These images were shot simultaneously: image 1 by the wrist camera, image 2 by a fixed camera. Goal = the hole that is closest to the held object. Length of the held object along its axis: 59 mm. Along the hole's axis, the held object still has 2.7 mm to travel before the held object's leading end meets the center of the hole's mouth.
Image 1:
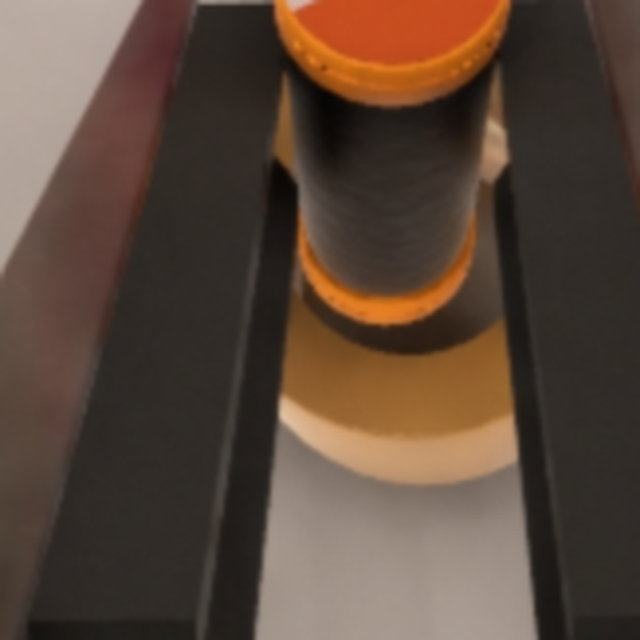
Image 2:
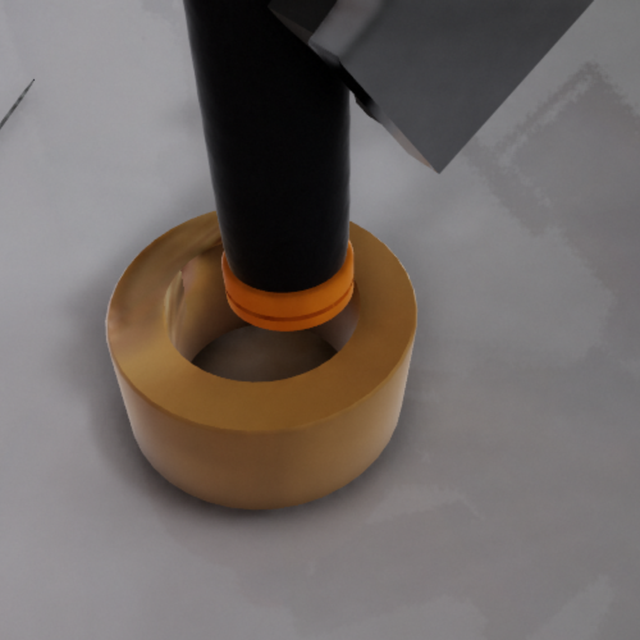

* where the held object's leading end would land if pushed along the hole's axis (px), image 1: (388, 249)
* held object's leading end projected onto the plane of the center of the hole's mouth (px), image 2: (289, 302)
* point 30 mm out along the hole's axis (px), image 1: (382, 103)
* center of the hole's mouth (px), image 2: (262, 303)
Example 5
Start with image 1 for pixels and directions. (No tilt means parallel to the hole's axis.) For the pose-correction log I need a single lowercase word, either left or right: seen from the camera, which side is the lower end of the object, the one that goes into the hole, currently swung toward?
left
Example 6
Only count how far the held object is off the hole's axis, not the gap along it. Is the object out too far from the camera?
No
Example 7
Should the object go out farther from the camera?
Yes
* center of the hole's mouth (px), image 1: (407, 217)
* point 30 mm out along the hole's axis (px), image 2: (256, 117)
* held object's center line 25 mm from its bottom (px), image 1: (388, 143)
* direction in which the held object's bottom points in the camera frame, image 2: [0.09, 0.67, 0.73]
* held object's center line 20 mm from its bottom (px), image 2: (279, 163)
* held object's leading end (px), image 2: (289, 288)
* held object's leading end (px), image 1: (386, 240)
